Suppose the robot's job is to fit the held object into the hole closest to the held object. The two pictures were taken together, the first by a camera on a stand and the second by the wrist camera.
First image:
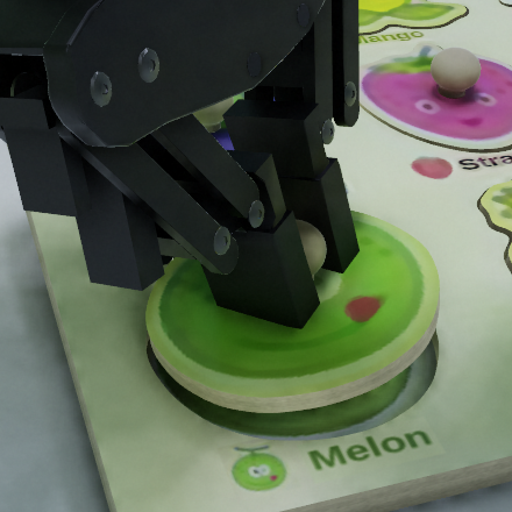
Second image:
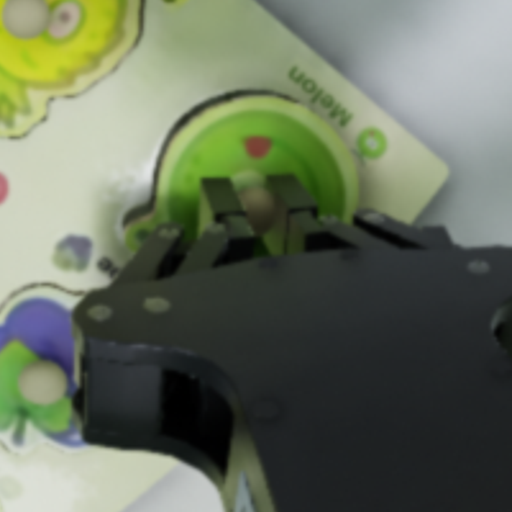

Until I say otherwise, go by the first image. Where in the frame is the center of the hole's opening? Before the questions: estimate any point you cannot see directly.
(281, 316)
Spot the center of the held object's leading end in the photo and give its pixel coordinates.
(280, 288)
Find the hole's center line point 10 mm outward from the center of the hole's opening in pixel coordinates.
(285, 276)
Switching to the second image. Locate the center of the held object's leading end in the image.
(241, 214)
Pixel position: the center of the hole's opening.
(239, 207)
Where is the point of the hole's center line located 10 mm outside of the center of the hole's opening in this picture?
(243, 213)
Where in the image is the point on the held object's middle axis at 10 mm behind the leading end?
(250, 225)
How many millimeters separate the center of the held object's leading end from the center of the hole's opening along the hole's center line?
6.6 mm
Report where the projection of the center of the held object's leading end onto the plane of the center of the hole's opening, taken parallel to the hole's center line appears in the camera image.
(238, 210)
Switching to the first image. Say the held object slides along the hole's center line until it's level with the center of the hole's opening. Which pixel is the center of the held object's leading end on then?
(278, 314)
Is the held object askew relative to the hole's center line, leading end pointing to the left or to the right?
right
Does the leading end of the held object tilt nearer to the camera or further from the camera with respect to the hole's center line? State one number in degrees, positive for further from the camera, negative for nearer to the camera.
2.4
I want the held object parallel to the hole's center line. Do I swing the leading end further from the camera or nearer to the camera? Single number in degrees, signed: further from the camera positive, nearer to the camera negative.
-2.4
